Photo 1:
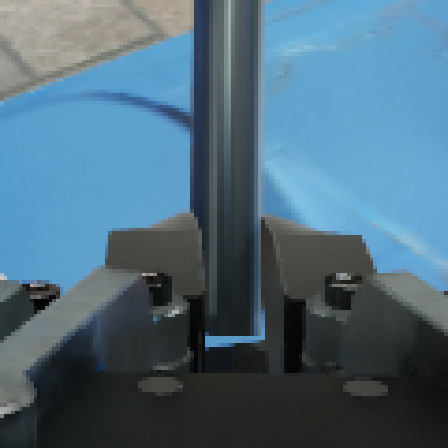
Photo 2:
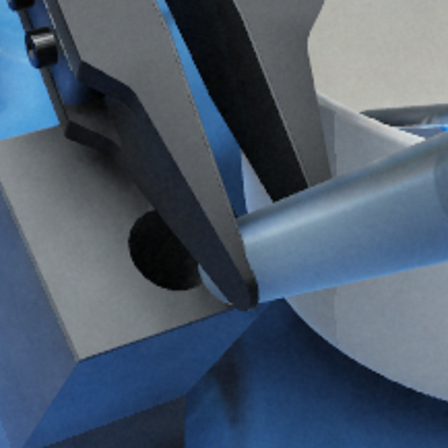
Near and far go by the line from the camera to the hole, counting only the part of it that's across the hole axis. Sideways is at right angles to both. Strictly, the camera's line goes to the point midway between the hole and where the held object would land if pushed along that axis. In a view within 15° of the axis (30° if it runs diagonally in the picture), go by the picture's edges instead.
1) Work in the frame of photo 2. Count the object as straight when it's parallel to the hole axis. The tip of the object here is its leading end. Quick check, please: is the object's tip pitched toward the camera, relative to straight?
No
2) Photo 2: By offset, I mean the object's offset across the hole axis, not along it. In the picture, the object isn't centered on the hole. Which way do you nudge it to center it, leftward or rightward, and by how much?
Leftward, 8 mm
